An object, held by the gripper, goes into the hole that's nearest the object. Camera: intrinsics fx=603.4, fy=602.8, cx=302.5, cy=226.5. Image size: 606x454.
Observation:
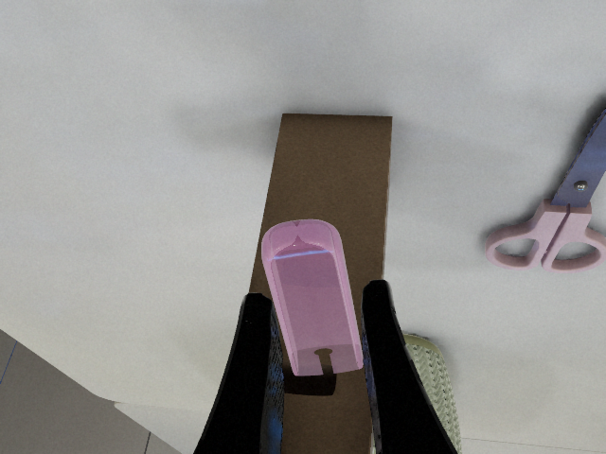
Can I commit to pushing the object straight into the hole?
No. Twist the object 12 deg clockwise, as seen from its rear end. Shift the object 8 mm left and 3 mm farther from the camera. Then slide it straight in.

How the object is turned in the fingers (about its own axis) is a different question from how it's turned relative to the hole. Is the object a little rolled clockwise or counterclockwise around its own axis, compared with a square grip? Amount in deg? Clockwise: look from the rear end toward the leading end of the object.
Counterclockwise, 3 deg
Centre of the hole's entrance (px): [299, 377]
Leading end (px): [327, 359]
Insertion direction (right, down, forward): [0.10, 0.52, 0.85]
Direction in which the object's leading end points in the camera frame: [0.10, 0.50, 0.86]
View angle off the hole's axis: 19 deg
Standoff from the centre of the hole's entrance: 16 mm
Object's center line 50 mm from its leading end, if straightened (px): [310, 273]
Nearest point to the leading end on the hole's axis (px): [293, 358]
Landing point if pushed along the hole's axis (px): [330, 378]
